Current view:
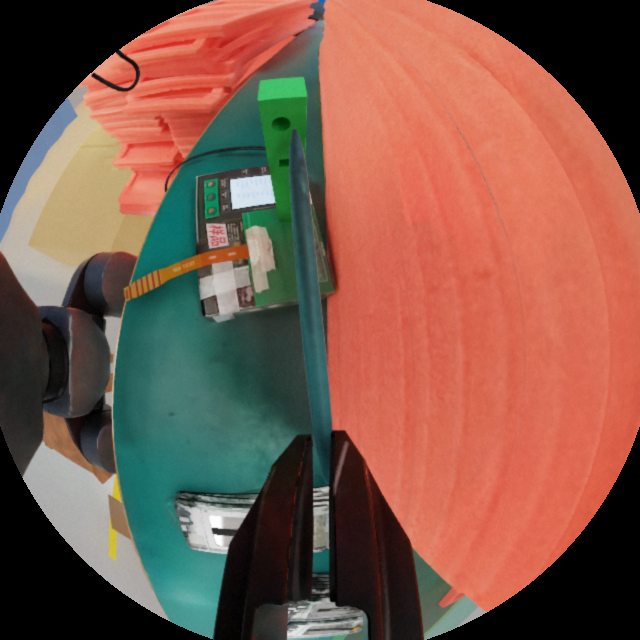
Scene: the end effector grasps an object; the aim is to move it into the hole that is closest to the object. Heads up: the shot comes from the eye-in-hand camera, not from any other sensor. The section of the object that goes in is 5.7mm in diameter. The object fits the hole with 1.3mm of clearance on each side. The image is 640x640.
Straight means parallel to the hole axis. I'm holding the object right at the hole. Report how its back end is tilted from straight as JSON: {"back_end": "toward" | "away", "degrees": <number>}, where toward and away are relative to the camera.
{"back_end": "away", "degrees": 3}

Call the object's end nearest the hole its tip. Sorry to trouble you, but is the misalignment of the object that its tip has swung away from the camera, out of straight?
No

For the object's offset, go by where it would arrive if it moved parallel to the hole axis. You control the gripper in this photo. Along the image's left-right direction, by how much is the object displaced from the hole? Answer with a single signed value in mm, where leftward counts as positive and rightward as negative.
-5.5 mm
